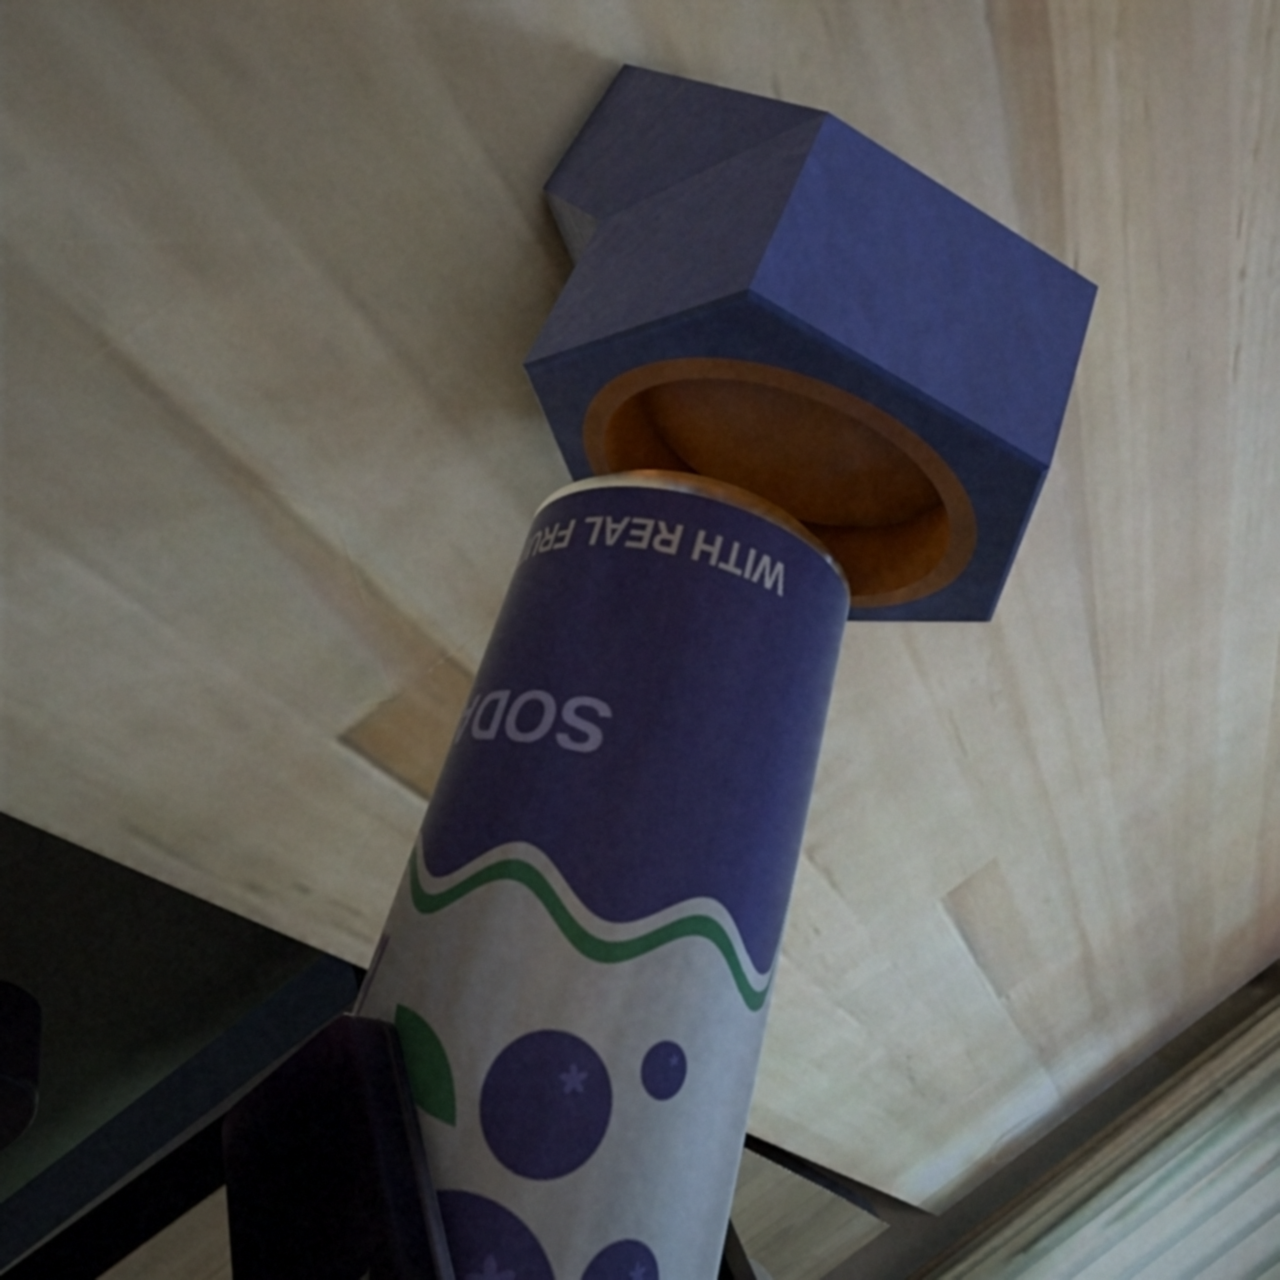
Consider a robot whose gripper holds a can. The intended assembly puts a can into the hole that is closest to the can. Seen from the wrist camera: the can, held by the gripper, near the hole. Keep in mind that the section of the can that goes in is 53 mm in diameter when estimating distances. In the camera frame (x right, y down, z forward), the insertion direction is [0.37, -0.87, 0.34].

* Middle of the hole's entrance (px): (767, 503)
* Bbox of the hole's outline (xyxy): [604, 377, 949, 596]
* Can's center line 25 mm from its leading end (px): (655, 684)
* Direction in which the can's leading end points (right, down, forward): [0.26, -0.89, 0.38]
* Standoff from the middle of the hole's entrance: 6.4 mm
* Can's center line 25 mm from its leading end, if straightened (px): (638, 681)
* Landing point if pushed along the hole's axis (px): (707, 517)
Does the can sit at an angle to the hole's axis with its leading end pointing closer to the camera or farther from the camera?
Farther
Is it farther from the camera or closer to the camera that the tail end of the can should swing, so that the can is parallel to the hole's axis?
Farther
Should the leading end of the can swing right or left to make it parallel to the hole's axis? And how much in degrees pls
6.3° right
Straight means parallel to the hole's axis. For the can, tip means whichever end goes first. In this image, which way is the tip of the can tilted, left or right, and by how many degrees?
Left, 6.3 degrees
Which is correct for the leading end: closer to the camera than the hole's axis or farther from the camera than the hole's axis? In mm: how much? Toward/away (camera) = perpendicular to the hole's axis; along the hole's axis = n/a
11.5 mm farther
